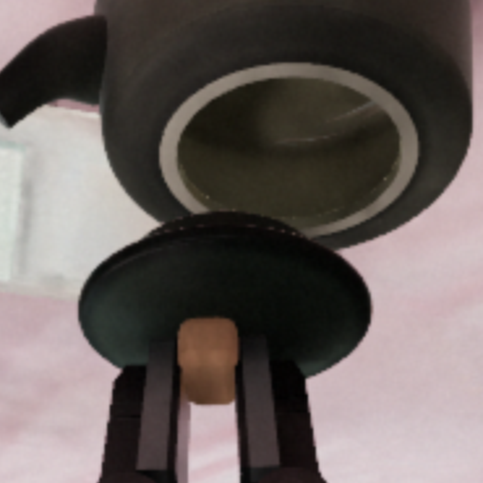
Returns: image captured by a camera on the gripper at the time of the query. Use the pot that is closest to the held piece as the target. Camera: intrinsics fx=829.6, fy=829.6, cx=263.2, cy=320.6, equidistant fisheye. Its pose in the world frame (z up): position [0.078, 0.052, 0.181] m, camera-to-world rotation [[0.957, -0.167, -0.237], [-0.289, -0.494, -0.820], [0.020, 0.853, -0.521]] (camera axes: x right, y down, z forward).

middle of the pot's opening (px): [289, 161]
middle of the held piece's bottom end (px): [224, 273]
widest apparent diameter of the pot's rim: 226 px
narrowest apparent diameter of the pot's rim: 153 px
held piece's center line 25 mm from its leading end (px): [225, 377]
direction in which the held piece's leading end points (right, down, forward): [-0.03, -0.85, 0.53]
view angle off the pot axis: 47.6 degrees
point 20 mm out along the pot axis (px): [293, 232]
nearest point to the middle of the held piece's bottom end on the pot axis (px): [294, 252]
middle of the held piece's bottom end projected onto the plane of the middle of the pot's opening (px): [225, 182]
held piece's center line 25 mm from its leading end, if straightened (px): [224, 378]

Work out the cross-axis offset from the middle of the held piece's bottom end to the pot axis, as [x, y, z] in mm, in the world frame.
[16.0, 2.4, 0.0]

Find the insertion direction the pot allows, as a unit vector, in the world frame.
[0.00, 0.00, -1.00]

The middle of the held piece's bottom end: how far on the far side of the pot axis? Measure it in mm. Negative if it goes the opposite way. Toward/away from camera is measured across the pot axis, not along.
+7

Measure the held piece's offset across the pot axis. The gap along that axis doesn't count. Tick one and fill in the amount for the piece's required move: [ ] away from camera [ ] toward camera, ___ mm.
Toward camera, 7 mm

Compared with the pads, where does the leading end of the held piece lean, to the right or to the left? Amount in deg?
right, 1.0 degrees

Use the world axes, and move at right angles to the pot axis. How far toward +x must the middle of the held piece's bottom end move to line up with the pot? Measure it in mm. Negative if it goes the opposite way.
+16
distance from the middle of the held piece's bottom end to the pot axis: 16 mm
